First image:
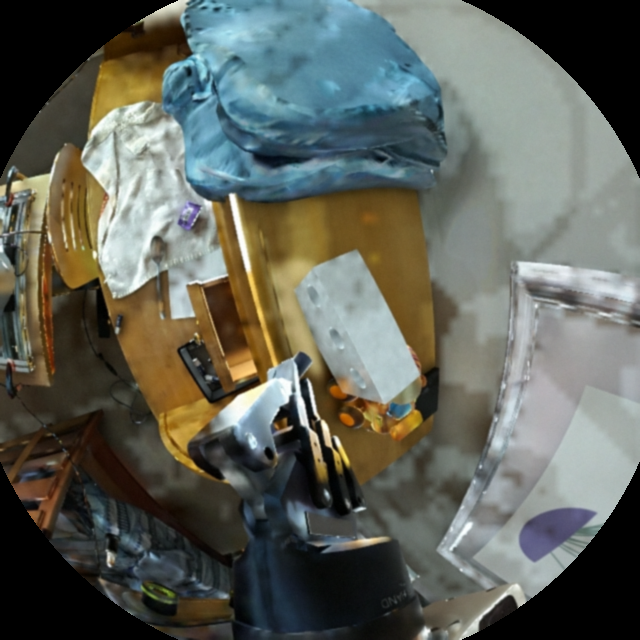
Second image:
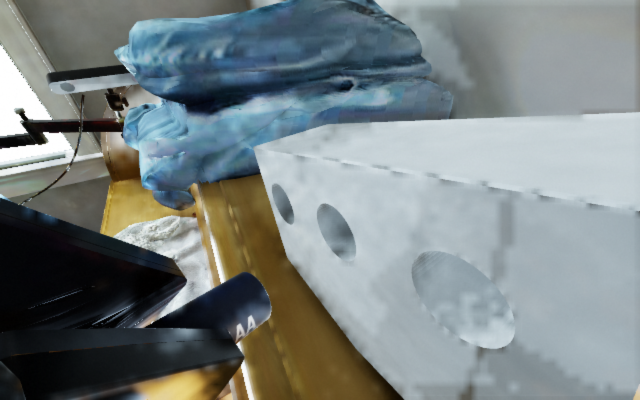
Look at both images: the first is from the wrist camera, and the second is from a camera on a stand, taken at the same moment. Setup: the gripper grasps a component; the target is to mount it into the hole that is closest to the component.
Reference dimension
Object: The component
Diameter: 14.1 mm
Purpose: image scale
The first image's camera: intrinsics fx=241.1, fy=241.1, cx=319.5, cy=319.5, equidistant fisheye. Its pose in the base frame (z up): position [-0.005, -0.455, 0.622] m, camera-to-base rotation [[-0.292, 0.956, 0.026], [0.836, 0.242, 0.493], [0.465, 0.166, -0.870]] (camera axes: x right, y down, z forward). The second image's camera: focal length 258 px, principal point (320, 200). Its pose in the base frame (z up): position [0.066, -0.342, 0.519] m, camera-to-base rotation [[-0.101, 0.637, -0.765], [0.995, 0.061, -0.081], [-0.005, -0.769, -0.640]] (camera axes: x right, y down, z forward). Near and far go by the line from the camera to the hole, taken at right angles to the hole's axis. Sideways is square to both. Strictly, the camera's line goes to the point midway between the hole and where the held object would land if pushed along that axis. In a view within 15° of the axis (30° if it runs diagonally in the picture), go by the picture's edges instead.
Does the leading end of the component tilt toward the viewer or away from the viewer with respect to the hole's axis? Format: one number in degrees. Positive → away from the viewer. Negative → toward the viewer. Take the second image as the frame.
21

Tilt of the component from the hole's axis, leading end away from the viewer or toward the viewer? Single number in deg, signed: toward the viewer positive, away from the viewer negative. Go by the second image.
-21

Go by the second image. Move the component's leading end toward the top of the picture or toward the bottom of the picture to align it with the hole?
up

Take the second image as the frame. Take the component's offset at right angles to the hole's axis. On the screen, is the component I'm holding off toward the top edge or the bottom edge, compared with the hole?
bottom
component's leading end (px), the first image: (305, 356)
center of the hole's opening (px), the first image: (336, 338)
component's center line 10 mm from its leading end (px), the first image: (298, 366)
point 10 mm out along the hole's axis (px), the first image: (326, 344)
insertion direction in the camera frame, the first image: [0.82, -0.45, 0.35]
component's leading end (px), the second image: (255, 294)
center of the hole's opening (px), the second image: (334, 232)
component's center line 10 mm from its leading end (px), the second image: (221, 317)
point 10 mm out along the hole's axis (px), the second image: (308, 247)
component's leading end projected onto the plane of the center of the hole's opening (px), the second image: (339, 246)
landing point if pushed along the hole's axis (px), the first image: (334, 339)
